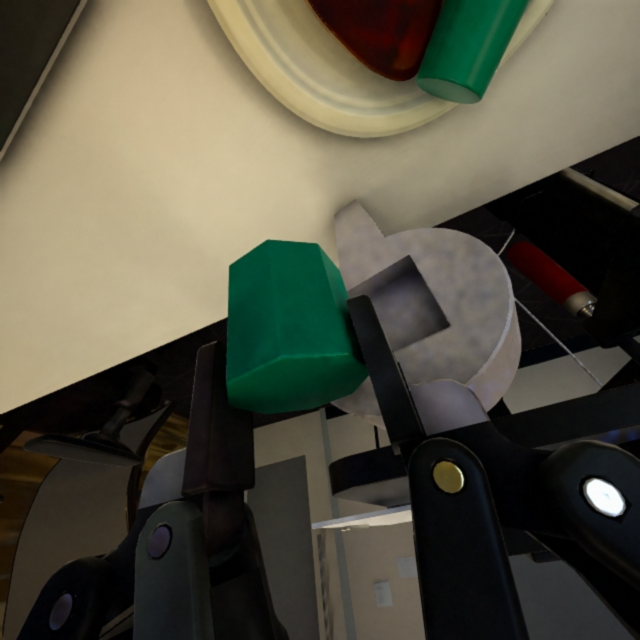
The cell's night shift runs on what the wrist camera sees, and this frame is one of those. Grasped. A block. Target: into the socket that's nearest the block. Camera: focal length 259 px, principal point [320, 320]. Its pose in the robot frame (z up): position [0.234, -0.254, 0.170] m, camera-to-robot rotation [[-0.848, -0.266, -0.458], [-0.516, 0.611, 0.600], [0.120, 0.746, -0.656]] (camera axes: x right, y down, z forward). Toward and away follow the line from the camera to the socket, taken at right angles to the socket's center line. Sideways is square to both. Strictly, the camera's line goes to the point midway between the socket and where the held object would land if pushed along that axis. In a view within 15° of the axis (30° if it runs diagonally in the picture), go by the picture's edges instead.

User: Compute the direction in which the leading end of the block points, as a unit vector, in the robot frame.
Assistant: [-0.89, 0.45, -0.12]

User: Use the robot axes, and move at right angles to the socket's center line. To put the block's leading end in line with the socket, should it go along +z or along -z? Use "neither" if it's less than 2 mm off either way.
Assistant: -z

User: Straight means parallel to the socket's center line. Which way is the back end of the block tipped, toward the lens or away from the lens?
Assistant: Toward the lens

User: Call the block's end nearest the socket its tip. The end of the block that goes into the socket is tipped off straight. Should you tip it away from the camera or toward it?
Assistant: toward

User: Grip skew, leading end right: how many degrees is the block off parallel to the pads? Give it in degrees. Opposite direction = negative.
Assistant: 15.6

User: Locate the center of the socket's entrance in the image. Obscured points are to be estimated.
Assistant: [382, 309]

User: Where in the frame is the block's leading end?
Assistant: [321, 348]

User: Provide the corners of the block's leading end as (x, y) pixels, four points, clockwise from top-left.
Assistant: [294, 316], [331, 297], [358, 392], [309, 410]

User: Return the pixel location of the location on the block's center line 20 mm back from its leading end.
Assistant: [289, 327]

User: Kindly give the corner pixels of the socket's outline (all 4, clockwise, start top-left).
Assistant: [336, 297], [409, 254], [451, 326], [353, 370]

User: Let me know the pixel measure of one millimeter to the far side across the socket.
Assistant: 1.8

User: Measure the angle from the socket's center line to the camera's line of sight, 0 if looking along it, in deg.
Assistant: 41.2

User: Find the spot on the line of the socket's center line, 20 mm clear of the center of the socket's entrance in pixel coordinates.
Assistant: [360, 282]

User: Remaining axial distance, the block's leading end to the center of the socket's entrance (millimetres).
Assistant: 18 mm

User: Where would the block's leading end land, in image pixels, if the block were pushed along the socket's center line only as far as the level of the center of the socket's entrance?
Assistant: [346, 366]
